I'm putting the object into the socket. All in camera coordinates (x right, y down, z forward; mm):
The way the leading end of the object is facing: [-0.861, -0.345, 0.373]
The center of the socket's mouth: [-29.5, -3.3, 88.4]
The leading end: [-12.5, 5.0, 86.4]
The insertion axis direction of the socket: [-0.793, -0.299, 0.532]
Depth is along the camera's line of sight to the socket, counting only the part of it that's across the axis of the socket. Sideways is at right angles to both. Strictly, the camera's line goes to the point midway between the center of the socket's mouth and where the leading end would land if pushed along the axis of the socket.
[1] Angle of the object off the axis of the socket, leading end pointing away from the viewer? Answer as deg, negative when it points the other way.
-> -10
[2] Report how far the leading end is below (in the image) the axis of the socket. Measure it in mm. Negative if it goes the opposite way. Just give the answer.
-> 0.7
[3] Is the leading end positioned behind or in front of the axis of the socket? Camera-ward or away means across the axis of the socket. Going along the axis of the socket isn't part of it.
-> behind
